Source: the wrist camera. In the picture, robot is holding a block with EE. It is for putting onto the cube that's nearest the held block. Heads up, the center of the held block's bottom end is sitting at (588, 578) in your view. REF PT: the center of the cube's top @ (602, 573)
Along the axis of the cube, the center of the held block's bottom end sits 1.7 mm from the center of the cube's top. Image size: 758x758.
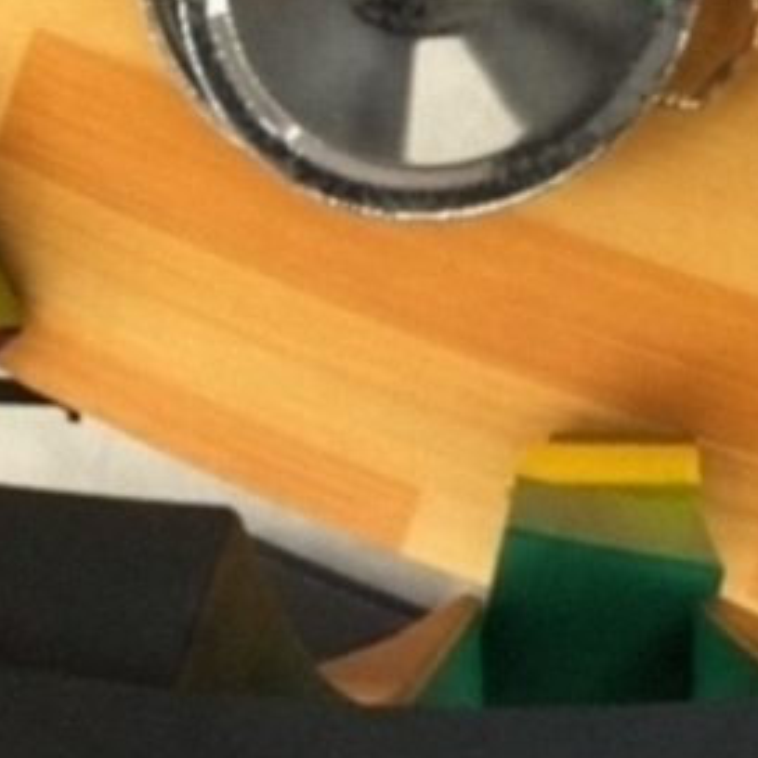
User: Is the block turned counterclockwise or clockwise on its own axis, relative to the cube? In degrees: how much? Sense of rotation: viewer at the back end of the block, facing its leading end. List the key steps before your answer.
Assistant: Across its leading end, its midline runs from (494, 559) to (681, 595)
Matched to the cube, that would run from (493, 577) to (684, 576)
So it's rolled about 12° clockwise
Final answer: 12° clockwise

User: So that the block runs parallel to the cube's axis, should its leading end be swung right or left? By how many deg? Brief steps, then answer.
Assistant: Leading end at (588, 578)
20 mm back along its center line: (591, 624)
If it were straight, that would be at (578, 624)
The difference has a component of 12.9 px right
At about 7.38 px/mm, that's 12.9 / 7.38 = 1.7 mm
Its back end leans asin(1.7 / 20) = 5° that way, so its leading end points left
Final answer: 5° right

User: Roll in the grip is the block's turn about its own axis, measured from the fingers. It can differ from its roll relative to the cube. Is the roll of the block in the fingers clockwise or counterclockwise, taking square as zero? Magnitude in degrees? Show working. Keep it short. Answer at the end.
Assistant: Across its leading end, its midline runs from (494, 559) to (681, 595)
Square in the fingers, that would run from (493, 579) to (684, 575)
So it's rolled about 13° clockwise
Final answer: 13° clockwise

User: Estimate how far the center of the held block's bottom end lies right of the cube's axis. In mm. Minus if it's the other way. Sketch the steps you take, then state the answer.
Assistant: Leading end at (588, 578), cube at (602, 573)
Gap along the axis ≈ 1.7 mm
Pushed straight on, it lands at (589, 574)
Its miss has a component of 12.0 px left
Scale that way ≈ 6.54 px/mm
Offset = 12.0 / 6.54 = 1.8 mm
Final answer: -1.8

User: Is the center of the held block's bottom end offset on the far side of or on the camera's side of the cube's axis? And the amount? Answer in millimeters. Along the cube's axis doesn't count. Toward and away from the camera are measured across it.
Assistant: 0.6 mm to the far side

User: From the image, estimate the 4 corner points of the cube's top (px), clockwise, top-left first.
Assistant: (504, 480), (700, 483), (698, 660), (507, 656)

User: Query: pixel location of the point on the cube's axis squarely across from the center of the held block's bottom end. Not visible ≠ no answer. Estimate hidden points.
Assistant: (601, 576)
